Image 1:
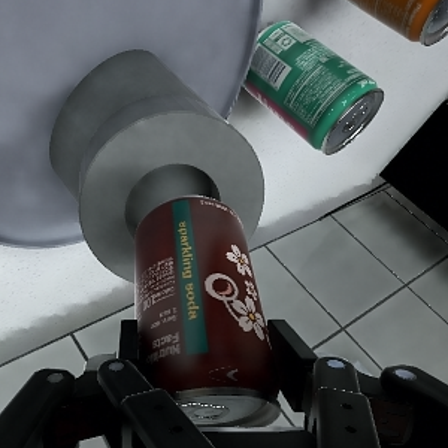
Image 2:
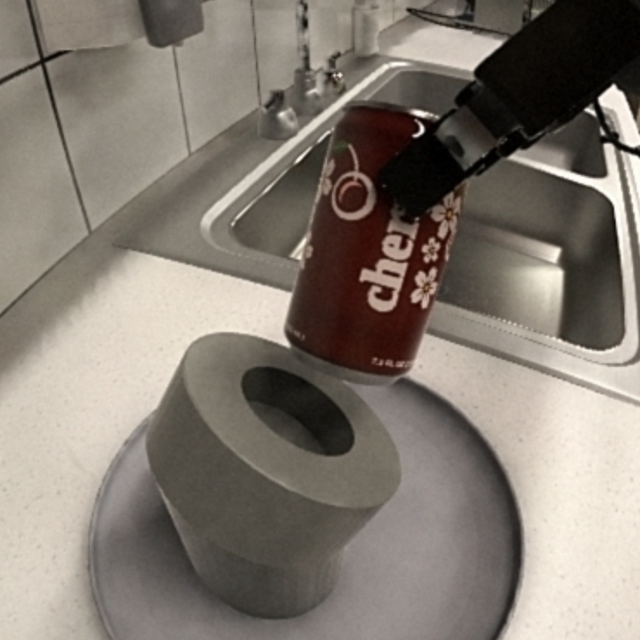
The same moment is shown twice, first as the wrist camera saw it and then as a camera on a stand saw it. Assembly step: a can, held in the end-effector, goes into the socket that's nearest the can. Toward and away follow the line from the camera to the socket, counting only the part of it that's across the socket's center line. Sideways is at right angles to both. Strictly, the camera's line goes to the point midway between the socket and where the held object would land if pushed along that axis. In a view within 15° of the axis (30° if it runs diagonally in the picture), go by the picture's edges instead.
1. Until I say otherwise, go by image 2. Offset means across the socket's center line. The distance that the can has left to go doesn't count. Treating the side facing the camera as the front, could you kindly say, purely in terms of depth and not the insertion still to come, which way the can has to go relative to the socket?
Toward the back
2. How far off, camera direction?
1.8 mm too close to the camera.
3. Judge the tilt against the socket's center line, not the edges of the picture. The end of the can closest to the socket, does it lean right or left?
It leans right.
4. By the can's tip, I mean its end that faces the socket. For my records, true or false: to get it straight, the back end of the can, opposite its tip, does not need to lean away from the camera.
True
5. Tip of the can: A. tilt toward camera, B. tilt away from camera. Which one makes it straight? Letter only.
B
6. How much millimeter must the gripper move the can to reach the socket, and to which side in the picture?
4.8 mm to the left
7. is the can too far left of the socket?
no
